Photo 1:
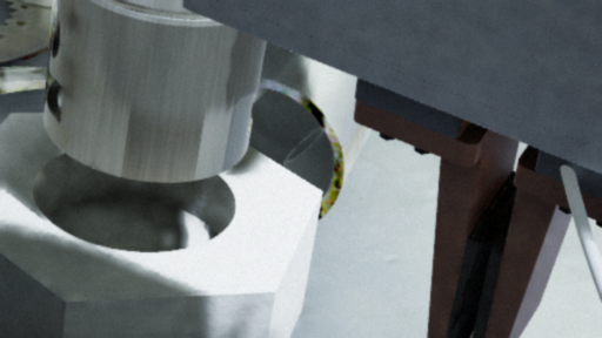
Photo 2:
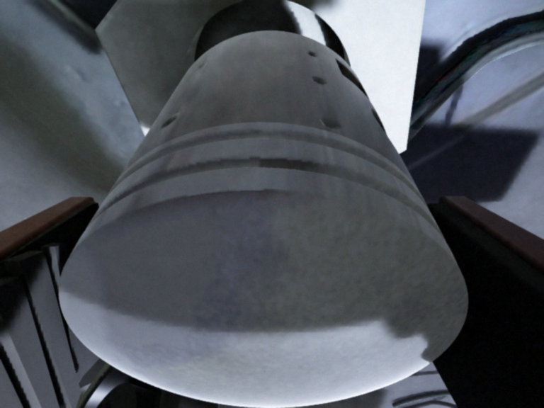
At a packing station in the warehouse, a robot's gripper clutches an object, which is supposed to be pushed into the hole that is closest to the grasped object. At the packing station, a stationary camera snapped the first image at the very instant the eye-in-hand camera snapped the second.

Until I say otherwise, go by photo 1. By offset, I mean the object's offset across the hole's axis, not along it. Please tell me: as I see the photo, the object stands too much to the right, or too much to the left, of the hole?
Too much to the right
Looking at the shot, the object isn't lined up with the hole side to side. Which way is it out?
Right
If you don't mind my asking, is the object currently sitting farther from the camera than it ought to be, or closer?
closer
